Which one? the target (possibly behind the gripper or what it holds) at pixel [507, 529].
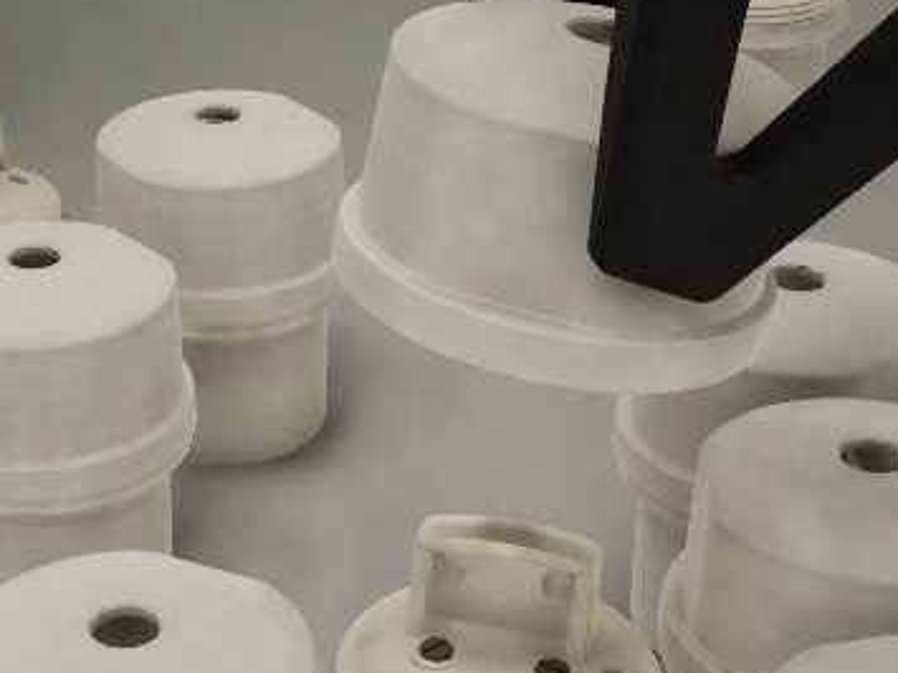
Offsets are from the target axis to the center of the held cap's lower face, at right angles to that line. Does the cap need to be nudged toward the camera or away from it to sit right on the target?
Away from it

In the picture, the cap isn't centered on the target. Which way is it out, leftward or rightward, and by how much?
Rightward, 2.8 mm

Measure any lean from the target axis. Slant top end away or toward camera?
toward

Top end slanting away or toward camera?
away

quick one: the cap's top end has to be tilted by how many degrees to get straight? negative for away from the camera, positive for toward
+3°

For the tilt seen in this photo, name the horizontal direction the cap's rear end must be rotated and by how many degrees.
Left, 9°

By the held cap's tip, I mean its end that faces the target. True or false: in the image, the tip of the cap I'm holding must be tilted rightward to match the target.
True
